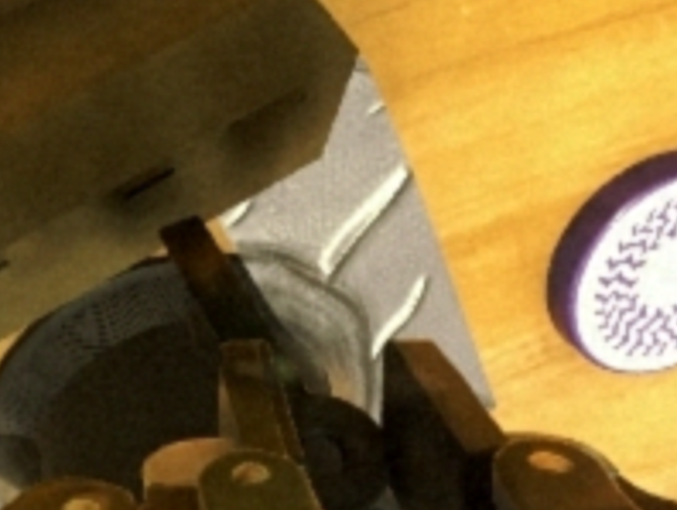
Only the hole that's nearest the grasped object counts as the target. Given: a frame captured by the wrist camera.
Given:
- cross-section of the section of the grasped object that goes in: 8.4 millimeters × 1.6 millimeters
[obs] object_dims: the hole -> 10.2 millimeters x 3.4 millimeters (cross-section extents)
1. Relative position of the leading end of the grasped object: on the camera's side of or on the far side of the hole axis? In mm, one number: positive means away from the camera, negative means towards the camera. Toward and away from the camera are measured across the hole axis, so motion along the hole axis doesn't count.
2.4

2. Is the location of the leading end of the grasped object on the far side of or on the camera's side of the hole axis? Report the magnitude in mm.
far side, 2.4 mm

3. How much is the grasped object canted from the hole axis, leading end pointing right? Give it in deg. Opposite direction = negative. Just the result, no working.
2

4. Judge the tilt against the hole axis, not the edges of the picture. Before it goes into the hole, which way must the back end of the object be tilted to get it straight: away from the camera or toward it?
The back end must be tilted 12° away from the camera.

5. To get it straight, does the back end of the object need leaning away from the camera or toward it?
Away from the camera

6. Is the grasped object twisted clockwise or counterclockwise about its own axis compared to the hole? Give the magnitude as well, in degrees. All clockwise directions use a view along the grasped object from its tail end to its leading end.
Can't tell exactly from this view: somewhere between 28° clockwise and 5° counterclockwise. A closer look or another angle would help.
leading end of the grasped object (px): [177, 221]
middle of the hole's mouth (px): [149, 183]
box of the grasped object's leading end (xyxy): [156, 212, 198, 232]
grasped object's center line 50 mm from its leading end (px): [331, 470]
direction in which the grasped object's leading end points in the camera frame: [-0.43, -0.72, 0.54]
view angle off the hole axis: 70°
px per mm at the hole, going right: 5.8
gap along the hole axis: 7.8 mm
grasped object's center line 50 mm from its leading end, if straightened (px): [349, 473]
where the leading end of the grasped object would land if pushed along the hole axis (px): [153, 186]
